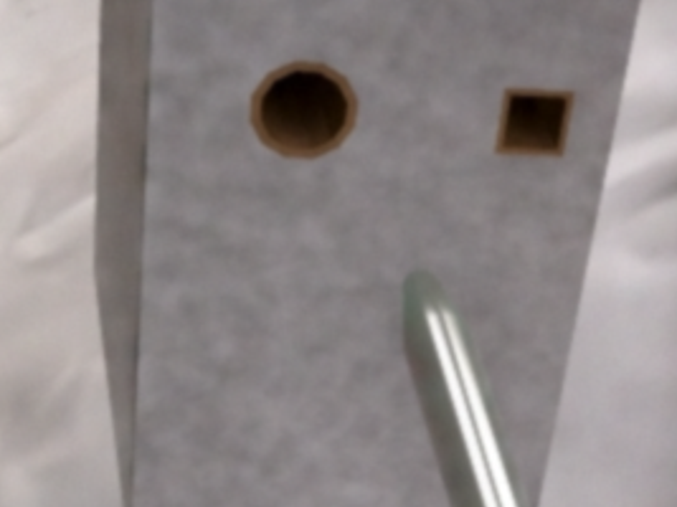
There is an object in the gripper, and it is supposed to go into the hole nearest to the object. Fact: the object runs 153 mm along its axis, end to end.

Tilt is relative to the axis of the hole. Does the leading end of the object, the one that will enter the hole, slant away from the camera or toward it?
toward

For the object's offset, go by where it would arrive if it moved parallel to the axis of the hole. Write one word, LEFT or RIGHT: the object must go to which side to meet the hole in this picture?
LEFT

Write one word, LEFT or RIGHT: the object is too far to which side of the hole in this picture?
RIGHT

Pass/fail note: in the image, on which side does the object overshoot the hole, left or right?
Right
